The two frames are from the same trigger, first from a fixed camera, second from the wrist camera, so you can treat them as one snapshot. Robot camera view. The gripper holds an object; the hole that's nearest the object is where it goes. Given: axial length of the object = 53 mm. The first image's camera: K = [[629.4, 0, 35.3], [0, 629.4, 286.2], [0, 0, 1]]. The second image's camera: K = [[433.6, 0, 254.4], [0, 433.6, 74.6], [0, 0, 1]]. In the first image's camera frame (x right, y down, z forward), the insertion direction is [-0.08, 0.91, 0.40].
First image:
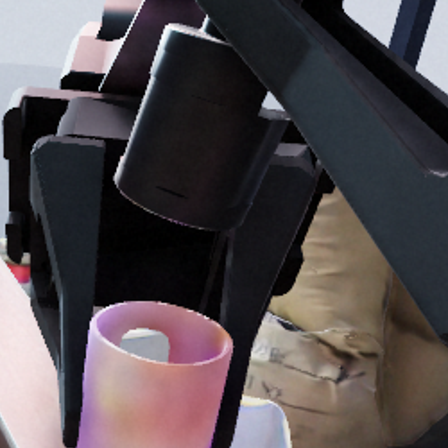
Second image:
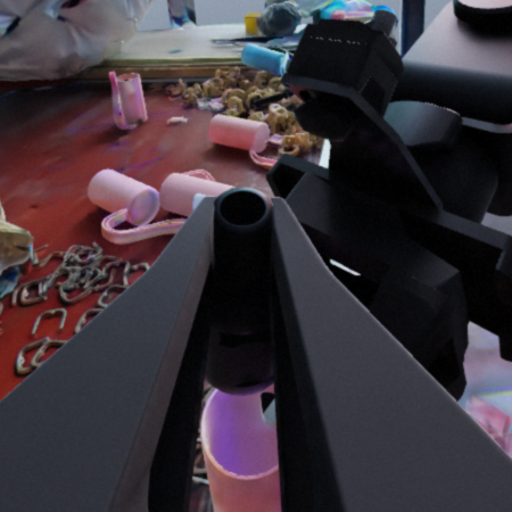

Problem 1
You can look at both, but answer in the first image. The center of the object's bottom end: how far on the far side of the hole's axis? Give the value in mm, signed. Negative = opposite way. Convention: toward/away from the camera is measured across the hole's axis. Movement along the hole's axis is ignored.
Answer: 1

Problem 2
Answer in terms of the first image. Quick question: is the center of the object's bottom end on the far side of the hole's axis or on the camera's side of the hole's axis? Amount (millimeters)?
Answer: far side, 1 mm

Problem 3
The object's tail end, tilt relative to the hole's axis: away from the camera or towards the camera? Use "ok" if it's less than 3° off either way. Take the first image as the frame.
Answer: ok

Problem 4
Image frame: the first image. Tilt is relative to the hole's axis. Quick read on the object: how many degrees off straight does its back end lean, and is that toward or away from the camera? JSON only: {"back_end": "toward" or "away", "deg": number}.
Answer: {"back_end": "toward", "deg": 2}

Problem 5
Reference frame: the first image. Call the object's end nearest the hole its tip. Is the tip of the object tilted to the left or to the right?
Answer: The tip is tilted to the left.

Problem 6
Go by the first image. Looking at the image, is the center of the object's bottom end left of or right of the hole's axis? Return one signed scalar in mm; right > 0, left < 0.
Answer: -1

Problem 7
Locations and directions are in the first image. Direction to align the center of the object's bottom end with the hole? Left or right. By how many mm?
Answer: right, 1 mm
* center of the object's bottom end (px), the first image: [176, 201]
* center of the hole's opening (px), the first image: [160, 330]
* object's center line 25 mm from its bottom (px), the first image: [225, 79]
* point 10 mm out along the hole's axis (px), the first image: [168, 289]
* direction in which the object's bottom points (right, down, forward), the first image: [-0.26, 0.85, 0.46]
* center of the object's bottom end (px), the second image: [242, 343]
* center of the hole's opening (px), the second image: [250, 419]
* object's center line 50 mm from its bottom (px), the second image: [242, 216]
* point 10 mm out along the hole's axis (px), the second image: [247, 396]
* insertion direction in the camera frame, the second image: [0.08, 0.94, 0.32]
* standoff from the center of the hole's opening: 29 mm
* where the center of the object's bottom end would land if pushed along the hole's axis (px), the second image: [250, 413]
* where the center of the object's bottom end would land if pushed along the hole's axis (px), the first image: [155, 327]

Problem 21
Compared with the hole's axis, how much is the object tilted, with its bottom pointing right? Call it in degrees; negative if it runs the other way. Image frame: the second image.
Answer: -4
